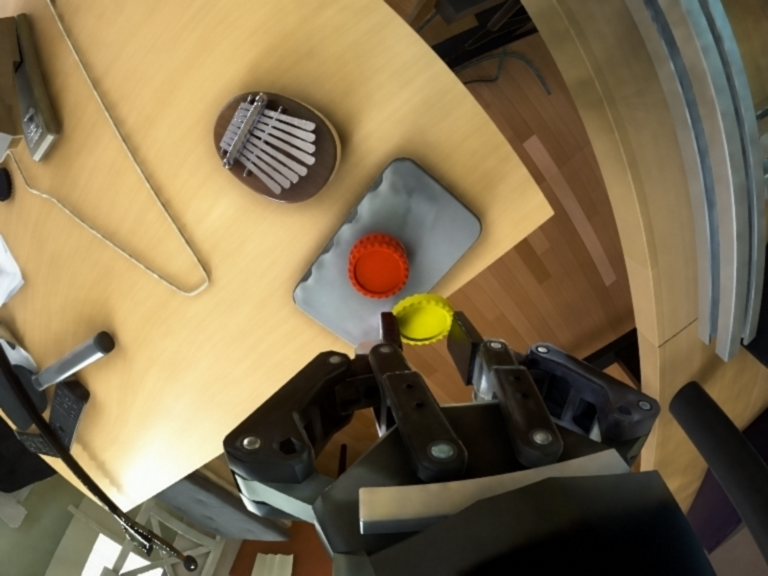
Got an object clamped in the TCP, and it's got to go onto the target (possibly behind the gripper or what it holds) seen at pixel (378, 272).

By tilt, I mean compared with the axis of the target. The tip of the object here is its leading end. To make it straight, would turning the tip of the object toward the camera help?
No
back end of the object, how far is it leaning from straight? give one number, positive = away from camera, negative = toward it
+16°
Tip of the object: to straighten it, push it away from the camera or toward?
Away
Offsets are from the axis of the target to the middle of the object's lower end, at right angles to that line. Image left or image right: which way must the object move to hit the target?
Image left
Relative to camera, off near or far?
Far
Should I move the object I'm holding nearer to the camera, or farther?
I should move it nearer.
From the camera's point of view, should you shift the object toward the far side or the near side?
The near side
